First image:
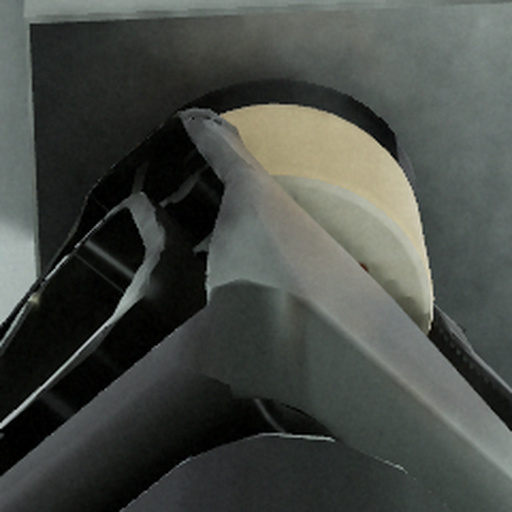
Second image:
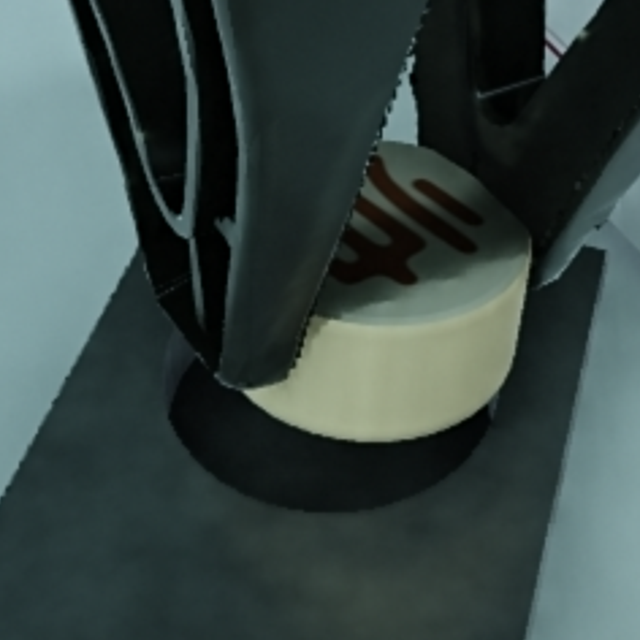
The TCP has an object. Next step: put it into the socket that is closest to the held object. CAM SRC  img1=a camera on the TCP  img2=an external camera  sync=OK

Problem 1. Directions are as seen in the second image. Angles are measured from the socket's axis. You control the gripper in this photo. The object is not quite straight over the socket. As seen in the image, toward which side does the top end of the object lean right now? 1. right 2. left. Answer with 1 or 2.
1
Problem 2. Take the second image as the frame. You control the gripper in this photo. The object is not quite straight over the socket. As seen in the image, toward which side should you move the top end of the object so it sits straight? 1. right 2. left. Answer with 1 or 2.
2
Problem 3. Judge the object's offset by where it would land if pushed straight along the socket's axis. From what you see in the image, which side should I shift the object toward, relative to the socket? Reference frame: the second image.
The left
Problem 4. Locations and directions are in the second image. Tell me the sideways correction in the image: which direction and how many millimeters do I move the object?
Left, 2.8 mm
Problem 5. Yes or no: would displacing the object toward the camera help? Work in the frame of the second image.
No
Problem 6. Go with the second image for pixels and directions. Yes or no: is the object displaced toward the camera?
Yes
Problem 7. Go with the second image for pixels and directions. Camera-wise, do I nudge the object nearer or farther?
farther
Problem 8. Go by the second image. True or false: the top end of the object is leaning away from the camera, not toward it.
True
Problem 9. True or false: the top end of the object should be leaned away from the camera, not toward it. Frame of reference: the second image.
False
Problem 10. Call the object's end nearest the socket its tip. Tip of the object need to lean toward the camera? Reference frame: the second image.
No
